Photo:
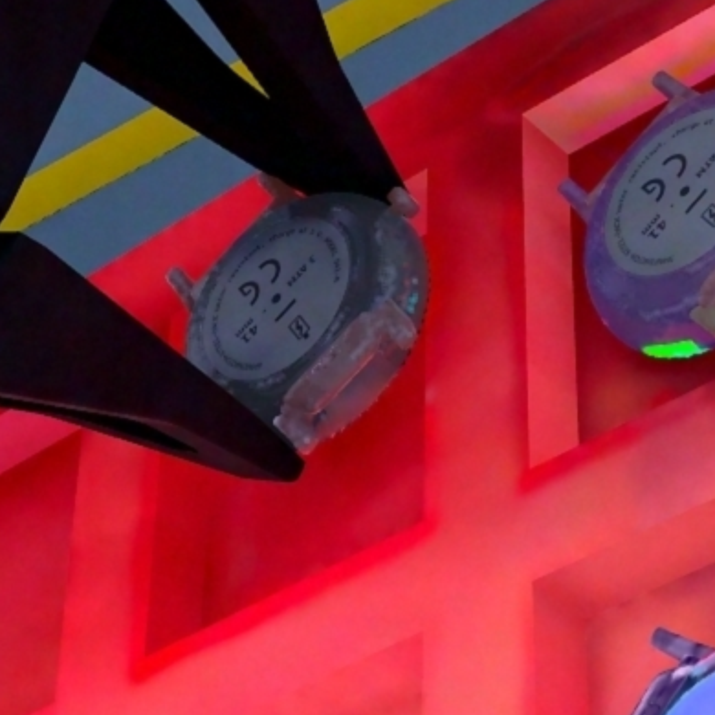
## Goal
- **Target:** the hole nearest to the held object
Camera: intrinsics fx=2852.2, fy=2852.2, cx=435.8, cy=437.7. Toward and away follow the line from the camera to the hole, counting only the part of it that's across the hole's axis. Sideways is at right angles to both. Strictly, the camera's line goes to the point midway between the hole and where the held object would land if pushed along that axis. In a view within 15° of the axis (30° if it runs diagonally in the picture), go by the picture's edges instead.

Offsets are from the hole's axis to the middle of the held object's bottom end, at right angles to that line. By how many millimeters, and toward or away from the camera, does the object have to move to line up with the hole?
2.0 mm away from the camera.

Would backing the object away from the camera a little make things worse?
No

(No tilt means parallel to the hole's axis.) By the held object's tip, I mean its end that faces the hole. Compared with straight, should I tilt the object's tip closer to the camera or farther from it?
Closer to the camera.

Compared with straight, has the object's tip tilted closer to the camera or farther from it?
Farther from the camera.

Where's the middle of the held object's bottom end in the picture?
[320, 333]

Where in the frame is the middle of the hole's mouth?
[288, 410]

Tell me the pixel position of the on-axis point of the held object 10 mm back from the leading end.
[279, 301]

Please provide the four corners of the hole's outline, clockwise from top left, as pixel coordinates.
[170, 316], [430, 166], [426, 521], [141, 662]

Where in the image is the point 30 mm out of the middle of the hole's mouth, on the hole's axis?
[149, 310]

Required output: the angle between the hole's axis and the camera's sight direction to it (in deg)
55.9

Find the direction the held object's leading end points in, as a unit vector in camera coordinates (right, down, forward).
[0.58, 0.45, 0.68]

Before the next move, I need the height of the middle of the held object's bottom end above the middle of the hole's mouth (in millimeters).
4.9

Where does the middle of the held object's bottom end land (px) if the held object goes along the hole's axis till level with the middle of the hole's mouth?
[342, 349]
